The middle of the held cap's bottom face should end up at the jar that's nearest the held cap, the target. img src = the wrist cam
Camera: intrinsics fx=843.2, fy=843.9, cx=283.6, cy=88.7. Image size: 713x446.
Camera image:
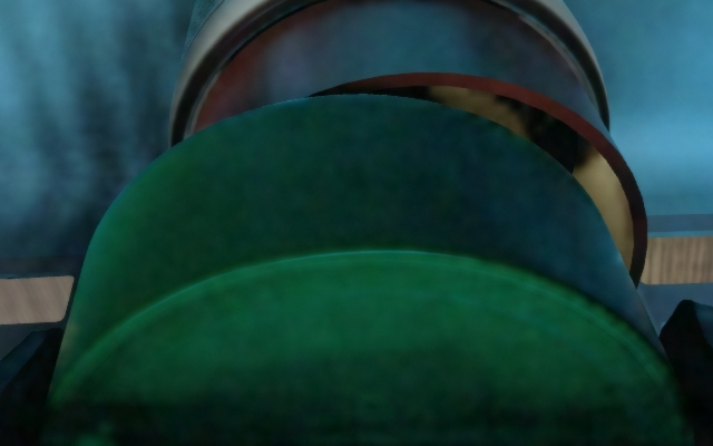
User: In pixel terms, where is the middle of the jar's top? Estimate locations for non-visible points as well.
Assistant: [408, 274]

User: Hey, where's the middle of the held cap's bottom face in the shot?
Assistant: [347, 321]

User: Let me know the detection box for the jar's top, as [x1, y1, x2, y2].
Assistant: [173, 72, 650, 425]

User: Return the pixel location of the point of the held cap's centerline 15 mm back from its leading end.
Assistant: [355, 422]

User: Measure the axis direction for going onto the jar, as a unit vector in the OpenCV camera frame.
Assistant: [0.00, -0.52, 0.85]

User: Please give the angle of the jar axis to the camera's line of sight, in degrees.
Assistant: 44.4°

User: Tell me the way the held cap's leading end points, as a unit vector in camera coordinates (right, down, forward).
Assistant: [0.00, -0.51, 0.86]

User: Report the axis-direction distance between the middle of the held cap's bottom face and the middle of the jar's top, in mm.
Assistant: 3.2 mm

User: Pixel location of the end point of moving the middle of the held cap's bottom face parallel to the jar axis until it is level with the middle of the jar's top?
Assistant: [345, 302]

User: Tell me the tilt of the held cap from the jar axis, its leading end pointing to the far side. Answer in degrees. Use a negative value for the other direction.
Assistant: 0.8

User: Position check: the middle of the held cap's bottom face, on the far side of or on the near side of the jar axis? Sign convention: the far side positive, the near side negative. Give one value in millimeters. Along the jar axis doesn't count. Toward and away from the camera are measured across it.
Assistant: 3.6
